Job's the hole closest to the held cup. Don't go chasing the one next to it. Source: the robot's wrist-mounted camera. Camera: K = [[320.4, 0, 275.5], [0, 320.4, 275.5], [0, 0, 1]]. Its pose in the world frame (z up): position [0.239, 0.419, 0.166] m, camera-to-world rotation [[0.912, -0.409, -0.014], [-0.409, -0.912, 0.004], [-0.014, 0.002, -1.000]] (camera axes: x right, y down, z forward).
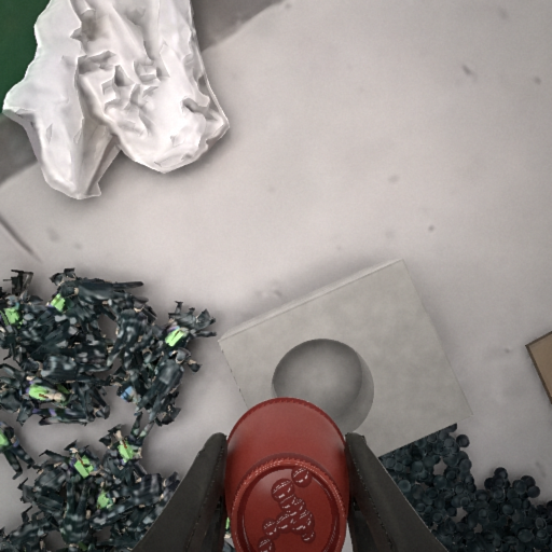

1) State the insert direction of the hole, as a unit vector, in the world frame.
[0.00, 0.00, -1.00]

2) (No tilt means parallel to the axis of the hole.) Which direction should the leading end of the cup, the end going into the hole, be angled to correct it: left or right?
right

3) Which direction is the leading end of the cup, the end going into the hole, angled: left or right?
left

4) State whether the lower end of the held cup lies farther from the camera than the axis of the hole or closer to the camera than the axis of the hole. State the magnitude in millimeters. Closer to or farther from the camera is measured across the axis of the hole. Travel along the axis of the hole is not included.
farther, 7.2 mm

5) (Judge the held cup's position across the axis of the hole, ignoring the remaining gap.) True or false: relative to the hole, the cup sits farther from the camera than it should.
True

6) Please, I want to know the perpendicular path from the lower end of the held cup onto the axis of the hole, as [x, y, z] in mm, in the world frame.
[18.5, 2.8, 0.0]

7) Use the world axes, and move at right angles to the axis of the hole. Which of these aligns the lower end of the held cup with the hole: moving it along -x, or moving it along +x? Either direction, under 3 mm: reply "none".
+x

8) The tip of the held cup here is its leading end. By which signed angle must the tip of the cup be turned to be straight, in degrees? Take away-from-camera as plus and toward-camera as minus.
-10°

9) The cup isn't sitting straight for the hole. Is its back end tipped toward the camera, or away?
Toward

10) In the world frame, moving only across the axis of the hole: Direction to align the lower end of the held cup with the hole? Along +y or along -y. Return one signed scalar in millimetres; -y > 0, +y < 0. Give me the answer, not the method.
-2.8

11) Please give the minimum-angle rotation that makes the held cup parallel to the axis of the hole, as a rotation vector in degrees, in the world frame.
[10, -4, 0]
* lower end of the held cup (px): (285, 462)
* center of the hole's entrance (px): (322, 390)
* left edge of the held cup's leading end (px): (223, 474)
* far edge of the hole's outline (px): (331, 440)
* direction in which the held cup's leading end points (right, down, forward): [0.01, 0.18, 0.98]
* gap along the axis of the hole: 34.3 mm
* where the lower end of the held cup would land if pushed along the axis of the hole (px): (284, 414)
